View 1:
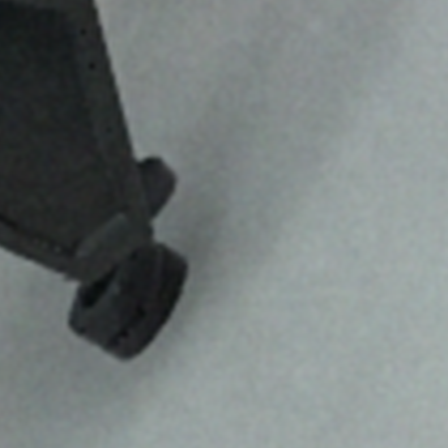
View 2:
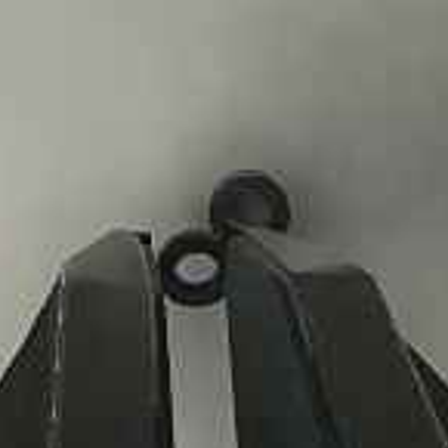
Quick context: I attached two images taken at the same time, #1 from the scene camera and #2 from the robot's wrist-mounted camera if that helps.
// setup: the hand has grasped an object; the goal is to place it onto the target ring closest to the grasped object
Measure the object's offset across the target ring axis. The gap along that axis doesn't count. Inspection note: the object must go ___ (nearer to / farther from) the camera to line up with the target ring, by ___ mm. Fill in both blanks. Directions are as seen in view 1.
Farther from, 7 mm
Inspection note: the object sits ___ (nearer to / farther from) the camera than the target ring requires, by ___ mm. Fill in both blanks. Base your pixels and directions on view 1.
Nearer to, 7 mm
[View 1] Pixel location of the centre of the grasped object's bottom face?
[130, 221]
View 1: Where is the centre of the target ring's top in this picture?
[101, 279]
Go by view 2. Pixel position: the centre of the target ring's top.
[249, 215]
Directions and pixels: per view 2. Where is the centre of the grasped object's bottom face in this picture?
[195, 264]
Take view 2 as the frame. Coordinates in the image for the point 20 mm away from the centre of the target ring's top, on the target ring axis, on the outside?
[265, 257]
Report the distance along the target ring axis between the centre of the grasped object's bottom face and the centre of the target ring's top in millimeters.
2 mm
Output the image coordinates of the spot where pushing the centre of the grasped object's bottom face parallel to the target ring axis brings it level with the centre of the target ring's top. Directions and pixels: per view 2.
[195, 259]
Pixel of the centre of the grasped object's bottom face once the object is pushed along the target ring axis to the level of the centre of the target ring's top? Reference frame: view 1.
[157, 236]
